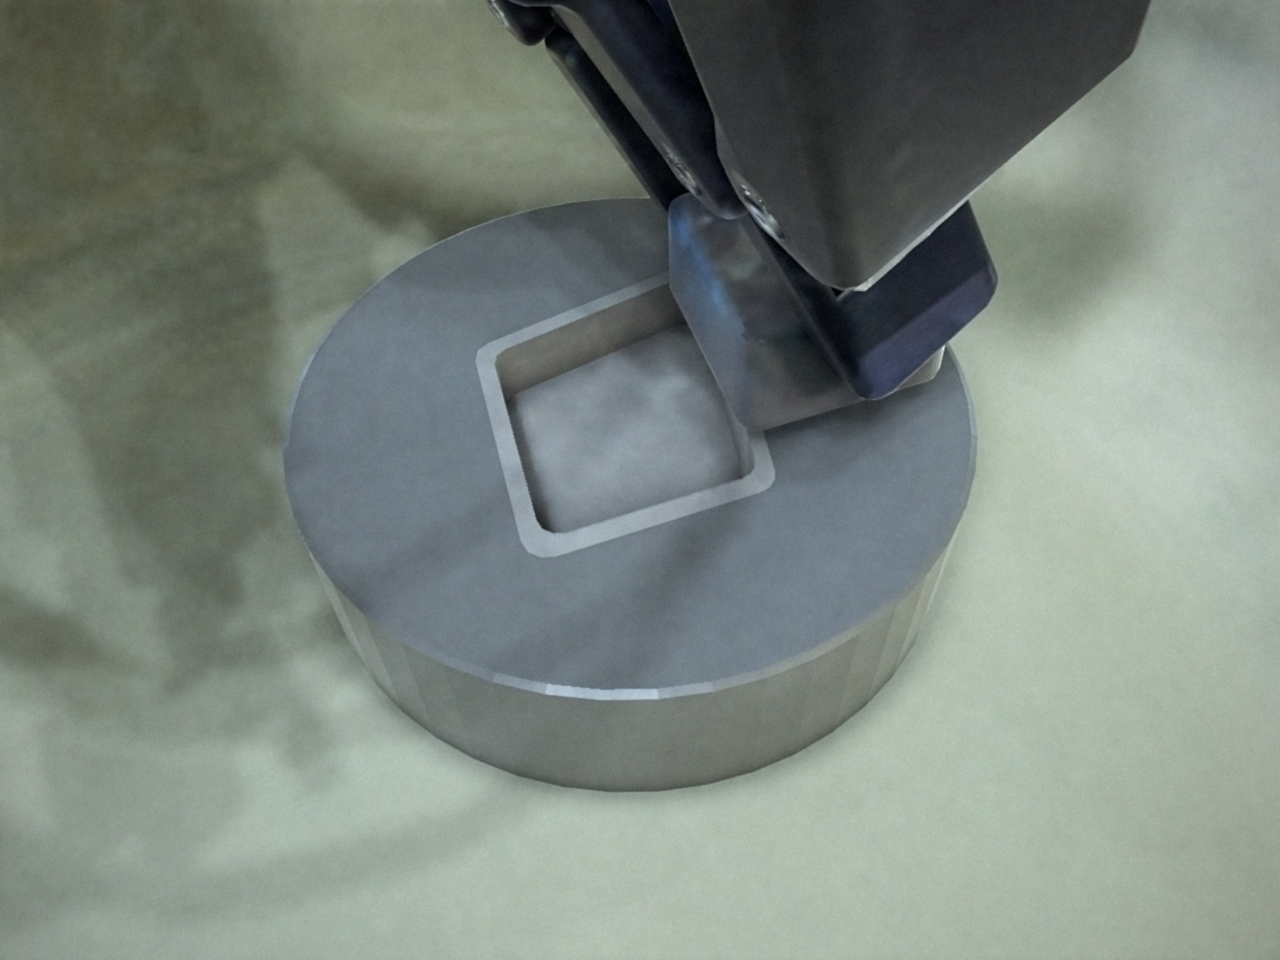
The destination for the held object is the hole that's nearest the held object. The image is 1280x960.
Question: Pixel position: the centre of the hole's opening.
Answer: (629, 391)
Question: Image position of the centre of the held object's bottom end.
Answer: (803, 316)
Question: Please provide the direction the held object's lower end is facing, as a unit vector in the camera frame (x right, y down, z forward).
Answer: [0.04, 0.69, 0.72]
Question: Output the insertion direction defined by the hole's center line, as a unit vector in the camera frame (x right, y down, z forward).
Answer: [0.02, 0.65, 0.76]
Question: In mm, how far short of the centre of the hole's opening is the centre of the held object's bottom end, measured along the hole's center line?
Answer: 5 mm
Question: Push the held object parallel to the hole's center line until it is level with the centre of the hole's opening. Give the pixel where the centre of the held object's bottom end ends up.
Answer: (799, 345)
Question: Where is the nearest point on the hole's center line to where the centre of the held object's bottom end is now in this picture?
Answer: (628, 363)
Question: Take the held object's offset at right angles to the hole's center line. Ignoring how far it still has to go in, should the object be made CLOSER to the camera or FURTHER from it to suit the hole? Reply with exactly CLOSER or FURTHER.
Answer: CLOSER
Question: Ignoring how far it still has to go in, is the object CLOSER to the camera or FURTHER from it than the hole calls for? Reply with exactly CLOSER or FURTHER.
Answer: FURTHER
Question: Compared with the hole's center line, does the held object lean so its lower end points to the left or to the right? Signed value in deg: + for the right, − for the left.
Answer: +1.4
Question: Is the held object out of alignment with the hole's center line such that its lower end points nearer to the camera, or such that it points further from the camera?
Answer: nearer
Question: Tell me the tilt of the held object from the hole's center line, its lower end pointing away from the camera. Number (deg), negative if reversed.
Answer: -3.1
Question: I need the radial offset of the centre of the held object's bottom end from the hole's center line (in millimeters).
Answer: 27 mm
